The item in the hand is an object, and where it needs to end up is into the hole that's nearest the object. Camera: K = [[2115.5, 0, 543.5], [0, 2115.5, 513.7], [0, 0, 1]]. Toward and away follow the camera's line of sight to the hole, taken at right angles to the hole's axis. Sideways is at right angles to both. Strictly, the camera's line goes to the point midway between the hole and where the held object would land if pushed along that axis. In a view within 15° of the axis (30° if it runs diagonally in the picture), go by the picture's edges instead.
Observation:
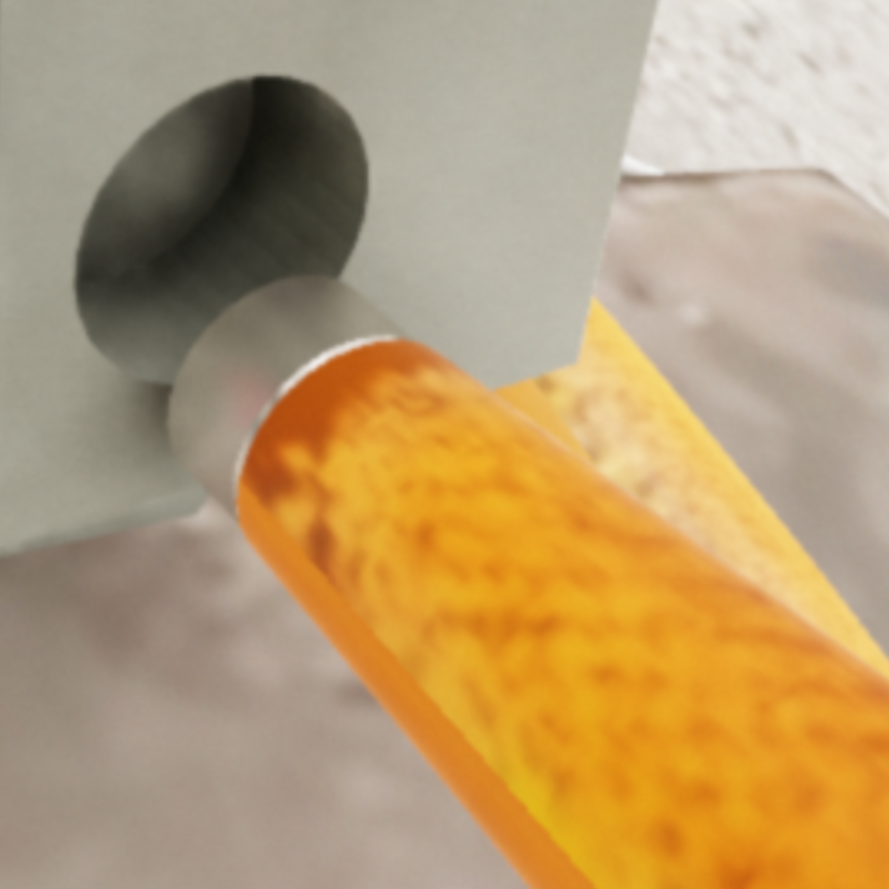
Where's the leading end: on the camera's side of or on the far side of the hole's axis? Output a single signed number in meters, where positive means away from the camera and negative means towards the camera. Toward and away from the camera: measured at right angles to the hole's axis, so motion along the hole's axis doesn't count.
0.0084
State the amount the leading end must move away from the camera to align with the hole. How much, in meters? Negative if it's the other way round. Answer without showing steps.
-0.0084
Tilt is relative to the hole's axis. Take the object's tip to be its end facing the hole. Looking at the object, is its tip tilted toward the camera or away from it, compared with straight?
away
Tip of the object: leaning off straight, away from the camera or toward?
Away
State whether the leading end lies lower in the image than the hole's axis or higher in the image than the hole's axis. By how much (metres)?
lower, 0.0055 m
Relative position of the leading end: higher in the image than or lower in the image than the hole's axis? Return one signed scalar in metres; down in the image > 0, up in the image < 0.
0.0055
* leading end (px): x=263, y=371
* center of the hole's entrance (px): x=227, y=235
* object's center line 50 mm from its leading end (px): x=726, y=812
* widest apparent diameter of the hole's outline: 347 px
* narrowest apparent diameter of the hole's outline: 246 px
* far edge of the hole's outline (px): x=312, y=314
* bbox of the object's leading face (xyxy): [158, 265, 362, 473]
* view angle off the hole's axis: 46°
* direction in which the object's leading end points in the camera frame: [-0.61, -0.55, 0.57]
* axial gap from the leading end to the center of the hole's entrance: 0.0032 m
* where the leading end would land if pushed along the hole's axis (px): x=237, y=348
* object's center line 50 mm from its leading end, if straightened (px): x=744, y=811
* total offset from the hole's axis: 0.0100 m
